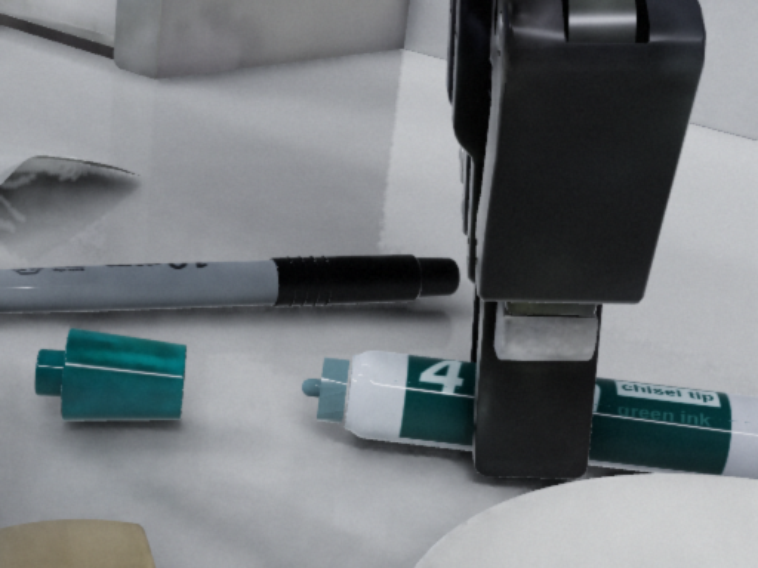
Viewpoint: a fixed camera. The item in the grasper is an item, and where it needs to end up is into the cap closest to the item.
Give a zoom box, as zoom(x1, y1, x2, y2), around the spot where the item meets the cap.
zoom(100, 138, 530, 568)
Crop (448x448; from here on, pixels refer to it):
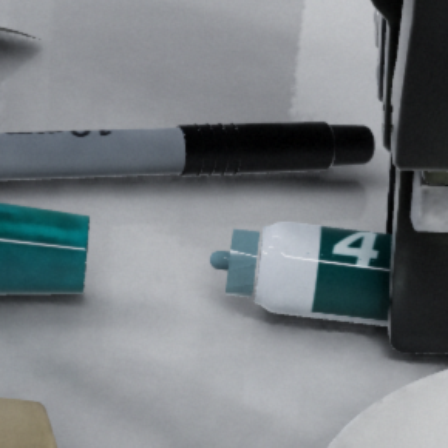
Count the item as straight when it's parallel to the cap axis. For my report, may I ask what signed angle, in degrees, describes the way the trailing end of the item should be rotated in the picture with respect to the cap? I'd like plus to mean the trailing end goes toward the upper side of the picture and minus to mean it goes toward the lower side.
+3°
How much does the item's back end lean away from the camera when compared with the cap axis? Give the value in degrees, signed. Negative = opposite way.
-5
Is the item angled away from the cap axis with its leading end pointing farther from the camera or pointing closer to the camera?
farther
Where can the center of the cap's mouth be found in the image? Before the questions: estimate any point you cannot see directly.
[86, 254]
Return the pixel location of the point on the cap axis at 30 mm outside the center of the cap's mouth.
[245, 265]
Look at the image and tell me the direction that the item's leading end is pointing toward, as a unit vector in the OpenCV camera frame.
[-0.99, -0.12, -0.02]
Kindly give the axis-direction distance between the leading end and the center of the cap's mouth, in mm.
23.0 mm
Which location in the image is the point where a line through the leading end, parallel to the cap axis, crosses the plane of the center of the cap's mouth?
[86, 250]
